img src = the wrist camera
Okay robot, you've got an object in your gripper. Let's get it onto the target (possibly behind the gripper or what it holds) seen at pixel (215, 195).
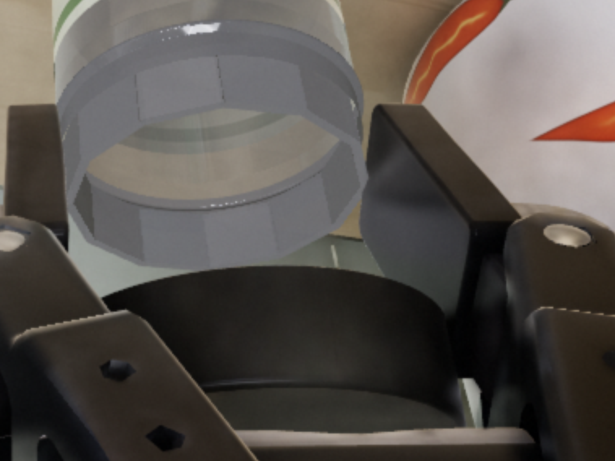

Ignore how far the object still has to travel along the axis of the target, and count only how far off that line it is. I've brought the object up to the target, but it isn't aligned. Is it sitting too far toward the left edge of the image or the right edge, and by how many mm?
The right edge, 0.7 mm

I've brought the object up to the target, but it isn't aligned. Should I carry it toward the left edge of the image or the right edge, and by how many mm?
The left edge, 0.7 mm

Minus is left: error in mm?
0.7 mm

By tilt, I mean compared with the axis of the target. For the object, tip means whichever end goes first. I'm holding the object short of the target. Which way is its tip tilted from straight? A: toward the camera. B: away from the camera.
A

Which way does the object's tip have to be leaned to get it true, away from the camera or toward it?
Away

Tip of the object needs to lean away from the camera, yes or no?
Yes

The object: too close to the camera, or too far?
Too close

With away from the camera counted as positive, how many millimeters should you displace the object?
5.9 mm
